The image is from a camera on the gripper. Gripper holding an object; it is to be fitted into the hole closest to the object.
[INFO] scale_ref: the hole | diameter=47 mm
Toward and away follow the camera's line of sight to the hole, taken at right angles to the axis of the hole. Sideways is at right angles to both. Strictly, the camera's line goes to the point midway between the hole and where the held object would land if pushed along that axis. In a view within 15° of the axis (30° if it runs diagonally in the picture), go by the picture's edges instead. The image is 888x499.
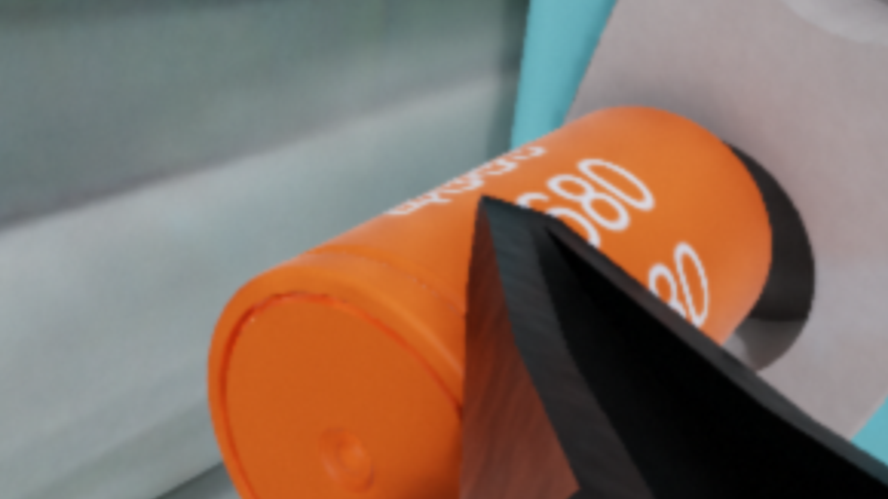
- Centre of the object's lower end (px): [641, 229]
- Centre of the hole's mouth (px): [681, 257]
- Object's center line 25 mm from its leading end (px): [579, 277]
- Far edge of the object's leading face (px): [552, 282]
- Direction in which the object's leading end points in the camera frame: [0.60, -0.29, 0.75]
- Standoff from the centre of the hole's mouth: 3 mm
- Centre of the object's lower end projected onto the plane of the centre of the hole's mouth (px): [651, 224]
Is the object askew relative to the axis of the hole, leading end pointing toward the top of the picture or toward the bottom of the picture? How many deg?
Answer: Up, 5.4 degrees
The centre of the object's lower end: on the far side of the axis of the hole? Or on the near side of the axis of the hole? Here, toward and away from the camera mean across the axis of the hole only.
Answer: Far side
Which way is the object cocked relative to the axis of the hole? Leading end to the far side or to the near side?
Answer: Far side
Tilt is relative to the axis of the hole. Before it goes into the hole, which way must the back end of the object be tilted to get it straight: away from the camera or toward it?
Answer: The back end must be tilted 5.0° away from the camera.
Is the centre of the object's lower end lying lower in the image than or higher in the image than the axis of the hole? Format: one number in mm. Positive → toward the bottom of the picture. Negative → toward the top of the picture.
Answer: -8
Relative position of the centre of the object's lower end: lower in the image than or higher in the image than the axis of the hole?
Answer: Higher
